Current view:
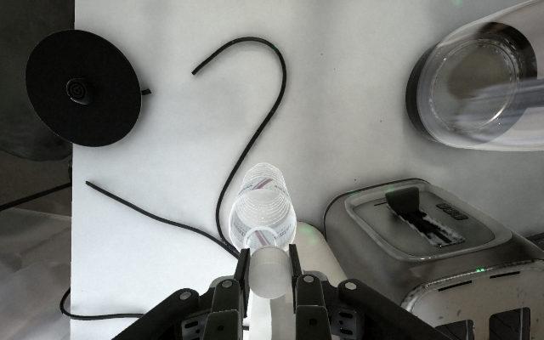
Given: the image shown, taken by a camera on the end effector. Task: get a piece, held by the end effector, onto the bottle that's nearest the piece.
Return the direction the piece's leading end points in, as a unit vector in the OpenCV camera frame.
[-0.02, -0.23, 0.97]
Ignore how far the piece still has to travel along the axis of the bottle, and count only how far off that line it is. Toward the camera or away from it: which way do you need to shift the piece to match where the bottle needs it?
Toward
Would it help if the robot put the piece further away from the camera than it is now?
No
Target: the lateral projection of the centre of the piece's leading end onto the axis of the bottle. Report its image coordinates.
x=260, y=259
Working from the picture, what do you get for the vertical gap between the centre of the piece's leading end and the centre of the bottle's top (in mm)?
3.7 mm
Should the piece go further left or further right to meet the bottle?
left
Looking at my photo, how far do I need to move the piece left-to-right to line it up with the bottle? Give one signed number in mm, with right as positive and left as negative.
-6.0 mm
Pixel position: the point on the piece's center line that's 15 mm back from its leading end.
x=269, y=278
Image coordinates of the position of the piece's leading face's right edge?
x=289, y=262
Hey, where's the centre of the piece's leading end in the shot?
x=269, y=262
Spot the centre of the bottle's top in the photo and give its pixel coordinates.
x=260, y=256
